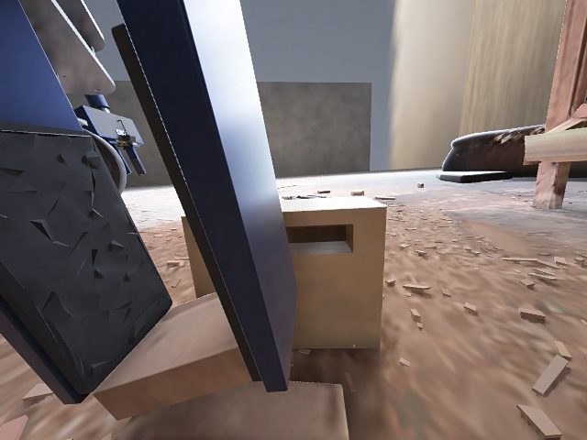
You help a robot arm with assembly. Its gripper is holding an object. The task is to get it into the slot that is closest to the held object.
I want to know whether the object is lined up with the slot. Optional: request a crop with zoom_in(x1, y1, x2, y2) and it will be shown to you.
zoom_in(60, 100, 400, 440)
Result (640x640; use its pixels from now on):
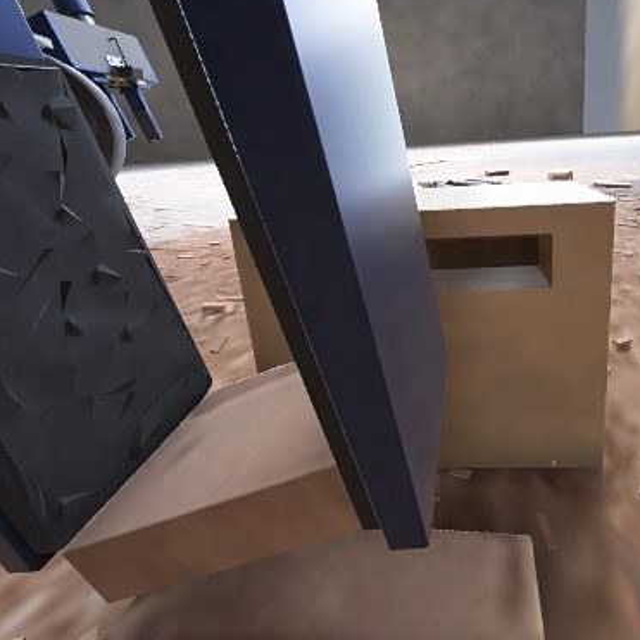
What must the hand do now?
Tilt the object's back end 2 degrees left and 2 degrees towards the camera, pivoting on its leading end. Roll it 20 degrees clockwise, as seen from its back end. Shift the object 19.7 mm right and 17.5 mm towards the camera. Then push it straight in.
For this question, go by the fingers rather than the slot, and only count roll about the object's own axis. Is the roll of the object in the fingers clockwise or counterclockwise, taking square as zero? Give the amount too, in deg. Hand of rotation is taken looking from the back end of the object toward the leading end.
Counterclockwise, 10 degrees
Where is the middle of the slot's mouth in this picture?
(463, 264)
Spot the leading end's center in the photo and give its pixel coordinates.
(310, 377)
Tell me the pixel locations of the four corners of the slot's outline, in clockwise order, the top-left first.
(374, 241), (552, 233), (552, 287), (379, 293)
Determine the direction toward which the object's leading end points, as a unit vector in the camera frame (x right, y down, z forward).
[0.03, -0.28, 0.96]
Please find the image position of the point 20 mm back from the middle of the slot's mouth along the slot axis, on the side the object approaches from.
(464, 304)
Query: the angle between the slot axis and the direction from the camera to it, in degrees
19 degrees
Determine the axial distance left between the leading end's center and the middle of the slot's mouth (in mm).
25.9 mm
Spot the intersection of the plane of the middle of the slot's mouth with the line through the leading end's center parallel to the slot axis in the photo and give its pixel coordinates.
(354, 306)
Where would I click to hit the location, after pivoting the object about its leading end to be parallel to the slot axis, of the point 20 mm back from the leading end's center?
(239, 493)
